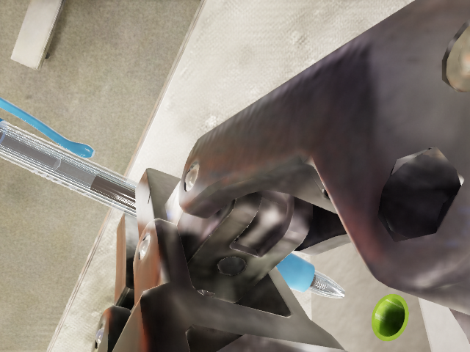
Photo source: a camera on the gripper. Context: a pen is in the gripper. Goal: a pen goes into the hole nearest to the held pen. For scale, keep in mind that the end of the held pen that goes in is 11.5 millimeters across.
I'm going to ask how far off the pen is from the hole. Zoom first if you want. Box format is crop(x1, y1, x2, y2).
crop(240, 152, 440, 352)
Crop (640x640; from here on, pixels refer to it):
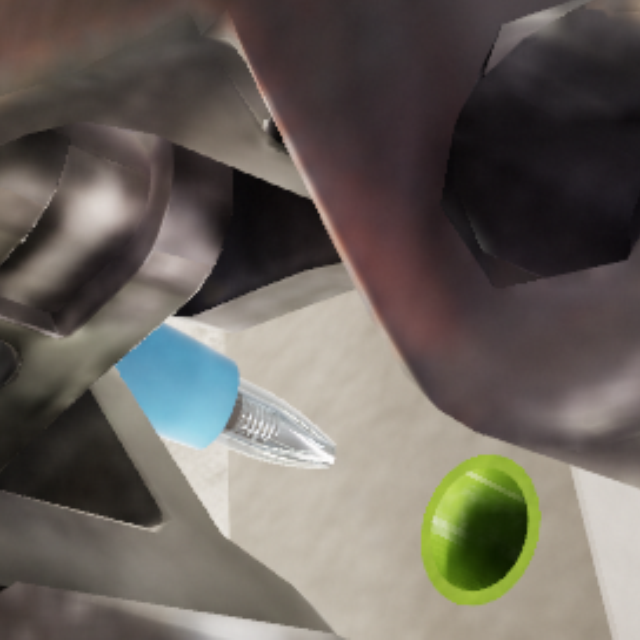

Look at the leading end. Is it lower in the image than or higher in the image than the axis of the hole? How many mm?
0.0 mm

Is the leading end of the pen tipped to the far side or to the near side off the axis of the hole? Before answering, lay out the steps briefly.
Leading end at [328, 455]
20 mm back along its center line: [154, 376]
If it were straight, that would be at [169, 378]
The difference has a component of 15.8 px to the far side
At about 5.27 px/mm, that's 15.8 / 5.27 = 3.0 mm
Its tail end leans asin(3.0 / 20) = 9° that way, so its leading end points to the near side
Answer: near side
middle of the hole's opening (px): [477, 528]
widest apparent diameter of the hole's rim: 126 px
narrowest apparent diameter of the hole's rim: 94 px
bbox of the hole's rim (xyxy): [430, 467, 528, 591]
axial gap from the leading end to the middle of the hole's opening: 22.2 mm
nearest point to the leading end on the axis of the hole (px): [318, 450]
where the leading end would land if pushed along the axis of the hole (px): [489, 533]
